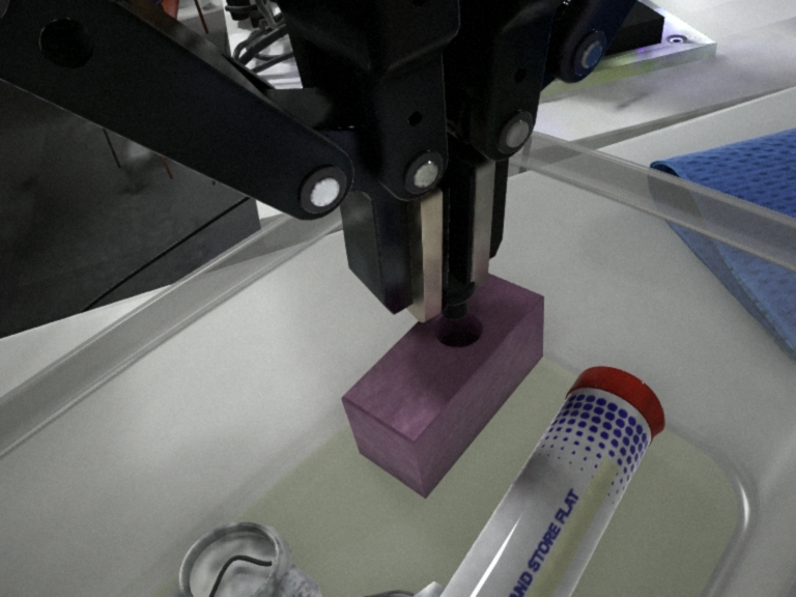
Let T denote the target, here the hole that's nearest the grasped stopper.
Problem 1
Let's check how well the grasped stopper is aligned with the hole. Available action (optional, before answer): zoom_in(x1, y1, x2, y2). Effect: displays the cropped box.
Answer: zoom_in(410, 240, 530, 360)
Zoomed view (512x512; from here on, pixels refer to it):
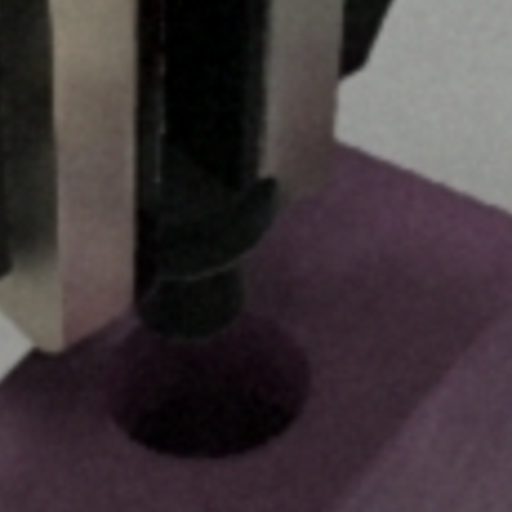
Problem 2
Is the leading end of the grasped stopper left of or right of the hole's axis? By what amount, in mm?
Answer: 0.3 mm left
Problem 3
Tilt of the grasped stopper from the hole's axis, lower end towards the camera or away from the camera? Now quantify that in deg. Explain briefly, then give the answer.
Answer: Lower end at (191, 307)
10 mm back along its center line: (172, 178)
If it were straight, that would be at (175, 170)
The difference has a component of 7.6 px towards the camera
At about 13.42 px/mm, that's 7.6 / 13.42 = 0.6 mm
Its top leans asin(0.6 / 10) = 3° that way, so its lower end points away from the camera
Final answer: 3° away
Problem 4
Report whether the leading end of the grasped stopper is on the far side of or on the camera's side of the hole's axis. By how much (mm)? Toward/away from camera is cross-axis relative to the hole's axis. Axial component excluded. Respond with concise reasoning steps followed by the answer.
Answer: Lower end at (191, 307), hole at (206, 379)
Gap along the axis ≈ 2.0 mm
Pushed straight in, it lands at (194, 332)
Its miss has a component of 48.3 px away from the camera
Scale that way ≈ 13.66 px/mm
Offset = 48.3 / 13.66 = 3.5 mm
Final answer: 3.5 mm to the far side
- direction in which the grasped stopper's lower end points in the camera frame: [0.16, 0.67, 0.73]
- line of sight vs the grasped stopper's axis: 41°
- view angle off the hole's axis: 43°
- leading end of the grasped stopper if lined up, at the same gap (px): (203, 354)
